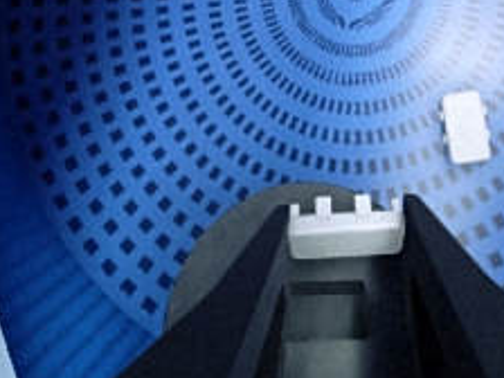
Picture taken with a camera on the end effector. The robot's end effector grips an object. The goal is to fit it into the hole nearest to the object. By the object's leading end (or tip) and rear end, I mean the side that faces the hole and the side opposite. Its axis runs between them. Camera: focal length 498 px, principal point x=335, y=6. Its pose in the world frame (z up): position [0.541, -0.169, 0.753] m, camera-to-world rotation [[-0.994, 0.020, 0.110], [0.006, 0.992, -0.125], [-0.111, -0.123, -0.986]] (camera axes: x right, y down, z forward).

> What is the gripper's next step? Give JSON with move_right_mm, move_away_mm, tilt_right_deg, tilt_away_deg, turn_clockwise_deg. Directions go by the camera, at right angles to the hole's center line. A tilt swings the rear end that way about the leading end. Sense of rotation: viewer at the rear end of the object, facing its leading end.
{"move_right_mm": -10.3, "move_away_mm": -11.6, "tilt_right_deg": 0, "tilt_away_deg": -1, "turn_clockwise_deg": 1}
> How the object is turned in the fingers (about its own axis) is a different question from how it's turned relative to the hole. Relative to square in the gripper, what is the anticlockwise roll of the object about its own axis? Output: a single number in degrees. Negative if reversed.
4
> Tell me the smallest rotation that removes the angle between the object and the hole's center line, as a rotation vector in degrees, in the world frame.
[-1, 0, 0]
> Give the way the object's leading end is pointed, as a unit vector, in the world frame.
[0.08, 0.64, -0.76]
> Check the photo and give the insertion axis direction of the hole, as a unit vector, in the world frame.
[0.08, 0.63, -0.77]
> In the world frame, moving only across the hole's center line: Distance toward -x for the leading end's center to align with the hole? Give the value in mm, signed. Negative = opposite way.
-8
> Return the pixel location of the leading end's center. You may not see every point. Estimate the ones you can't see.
x=345, y=243
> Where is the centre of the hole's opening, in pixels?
x=302, y=310
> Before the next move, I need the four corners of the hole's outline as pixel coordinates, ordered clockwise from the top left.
x=237, y=283, x=367, y=279, x=371, y=338, x=230, y=343
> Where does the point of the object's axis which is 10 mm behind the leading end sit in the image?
x=346, y=223
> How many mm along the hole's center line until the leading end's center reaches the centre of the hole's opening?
3 mm
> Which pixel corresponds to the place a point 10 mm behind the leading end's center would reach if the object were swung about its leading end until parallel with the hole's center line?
x=346, y=224
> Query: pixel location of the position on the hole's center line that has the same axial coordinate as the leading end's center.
x=301, y=306
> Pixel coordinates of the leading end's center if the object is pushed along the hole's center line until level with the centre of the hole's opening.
x=345, y=247
